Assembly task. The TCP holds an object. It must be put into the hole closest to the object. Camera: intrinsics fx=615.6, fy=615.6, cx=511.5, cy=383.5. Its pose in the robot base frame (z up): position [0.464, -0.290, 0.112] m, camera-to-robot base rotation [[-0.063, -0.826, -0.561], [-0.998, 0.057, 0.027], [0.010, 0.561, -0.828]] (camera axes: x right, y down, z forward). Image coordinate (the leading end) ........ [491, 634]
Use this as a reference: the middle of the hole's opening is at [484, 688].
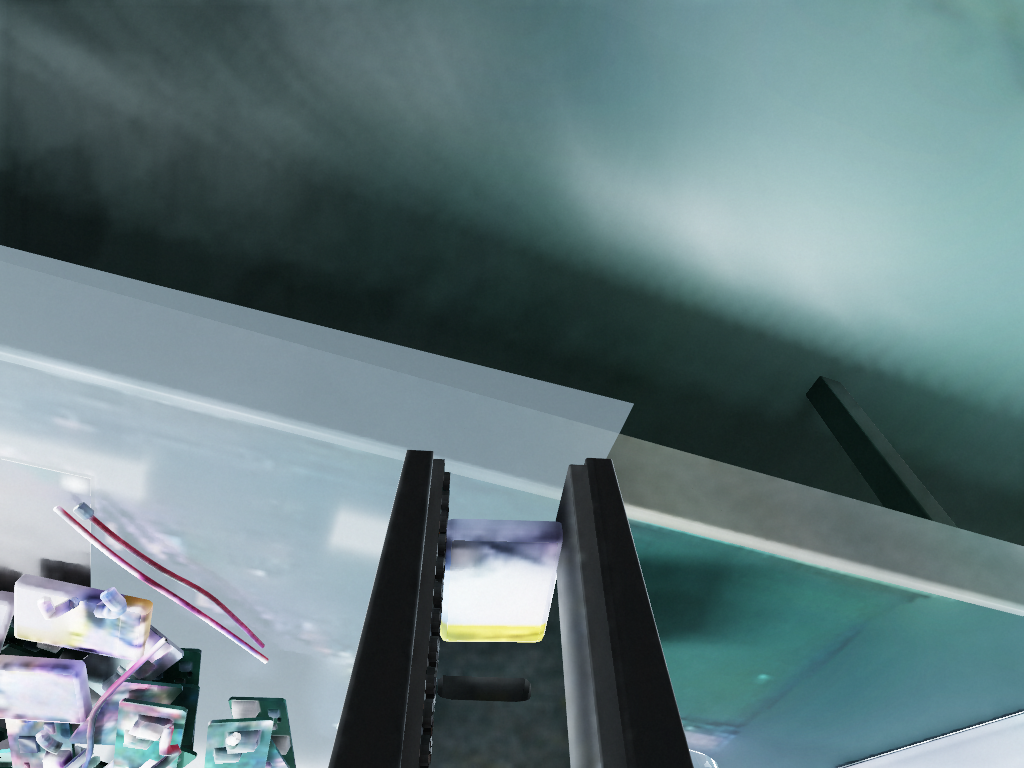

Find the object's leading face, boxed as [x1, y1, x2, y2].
[439, 623, 543, 645]
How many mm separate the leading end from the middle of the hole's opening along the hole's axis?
26.1 mm
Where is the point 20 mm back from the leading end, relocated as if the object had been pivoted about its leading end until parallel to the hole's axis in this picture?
[500, 570]
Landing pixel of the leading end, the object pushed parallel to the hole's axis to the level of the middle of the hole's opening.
[482, 702]
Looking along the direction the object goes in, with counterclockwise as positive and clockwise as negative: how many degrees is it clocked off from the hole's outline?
2°
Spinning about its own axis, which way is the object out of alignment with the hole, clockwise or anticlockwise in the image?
It's out anticlockwise.
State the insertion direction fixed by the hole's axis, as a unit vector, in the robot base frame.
[-0.99, 0.17, 0.00]
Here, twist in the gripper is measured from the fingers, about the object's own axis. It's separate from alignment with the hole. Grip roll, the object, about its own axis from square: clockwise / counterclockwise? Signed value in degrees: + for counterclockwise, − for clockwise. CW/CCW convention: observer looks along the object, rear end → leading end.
1
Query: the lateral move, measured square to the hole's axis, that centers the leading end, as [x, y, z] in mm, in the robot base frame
[-0.1, -0.5, -3.4]
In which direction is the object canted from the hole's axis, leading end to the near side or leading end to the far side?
far side
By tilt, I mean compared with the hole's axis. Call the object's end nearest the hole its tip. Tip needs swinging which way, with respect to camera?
Toward the camera.
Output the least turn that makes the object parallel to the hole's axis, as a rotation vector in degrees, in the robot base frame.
[0, 2, -1]
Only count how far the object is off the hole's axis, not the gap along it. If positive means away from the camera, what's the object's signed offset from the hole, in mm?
-3.4 mm
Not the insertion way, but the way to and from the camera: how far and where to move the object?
3.4 mm farther from the camera
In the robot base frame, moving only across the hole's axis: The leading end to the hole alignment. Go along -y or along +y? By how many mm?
0.5 mm -y
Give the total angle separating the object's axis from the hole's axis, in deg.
2
